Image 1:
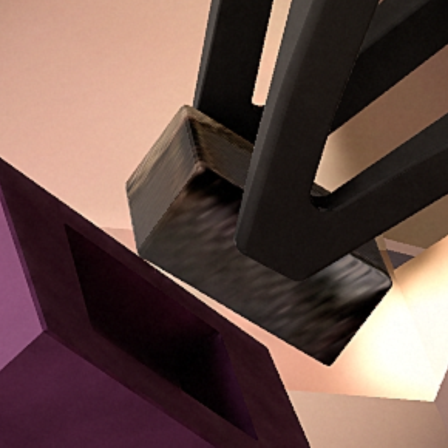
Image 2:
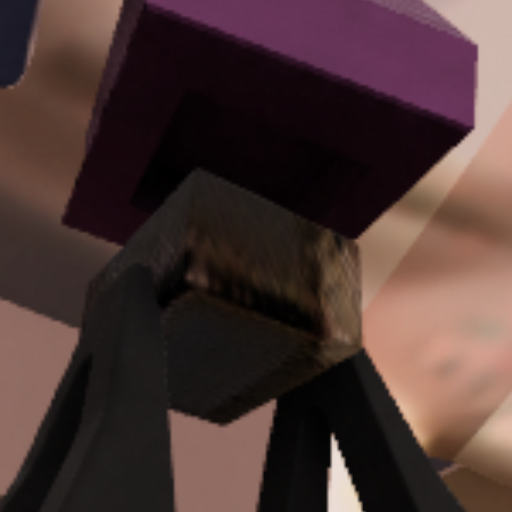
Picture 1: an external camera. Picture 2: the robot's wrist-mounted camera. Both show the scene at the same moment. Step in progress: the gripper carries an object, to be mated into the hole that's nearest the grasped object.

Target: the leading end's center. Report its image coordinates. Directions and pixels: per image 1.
(223, 276)

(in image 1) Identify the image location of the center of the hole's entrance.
(159, 331)

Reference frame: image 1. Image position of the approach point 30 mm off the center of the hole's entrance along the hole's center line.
(278, 224)

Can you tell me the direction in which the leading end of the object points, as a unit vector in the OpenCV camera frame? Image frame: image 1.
[-0.57, 0.78, 0.27]

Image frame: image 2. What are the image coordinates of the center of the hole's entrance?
(239, 187)

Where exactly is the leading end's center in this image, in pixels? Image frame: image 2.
(216, 263)

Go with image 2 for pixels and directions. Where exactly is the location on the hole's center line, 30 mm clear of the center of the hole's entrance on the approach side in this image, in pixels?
(201, 338)

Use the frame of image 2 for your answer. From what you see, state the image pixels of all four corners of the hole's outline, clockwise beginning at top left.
(186, 87), (380, 160), (279, 262), (124, 208)

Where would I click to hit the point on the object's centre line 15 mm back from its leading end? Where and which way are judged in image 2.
(208, 339)

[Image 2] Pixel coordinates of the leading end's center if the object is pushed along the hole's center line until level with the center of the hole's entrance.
(235, 185)

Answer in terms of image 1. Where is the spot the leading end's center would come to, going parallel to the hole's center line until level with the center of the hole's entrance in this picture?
(159, 333)

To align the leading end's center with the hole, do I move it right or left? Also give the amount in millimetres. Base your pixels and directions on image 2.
right, 1 mm

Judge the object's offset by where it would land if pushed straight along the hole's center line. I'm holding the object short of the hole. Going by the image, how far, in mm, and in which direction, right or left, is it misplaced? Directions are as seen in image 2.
1 mm, left

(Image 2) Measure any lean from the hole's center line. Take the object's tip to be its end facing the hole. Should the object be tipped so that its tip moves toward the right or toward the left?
Its tip should move toward the right.

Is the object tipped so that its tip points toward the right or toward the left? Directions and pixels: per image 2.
Its tip points toward the left.

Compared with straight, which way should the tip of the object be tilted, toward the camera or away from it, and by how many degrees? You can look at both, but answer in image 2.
Toward the camera, 7°

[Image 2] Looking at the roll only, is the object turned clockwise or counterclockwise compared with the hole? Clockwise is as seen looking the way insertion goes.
clockwise

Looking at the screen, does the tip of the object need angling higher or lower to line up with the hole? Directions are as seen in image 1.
Higher
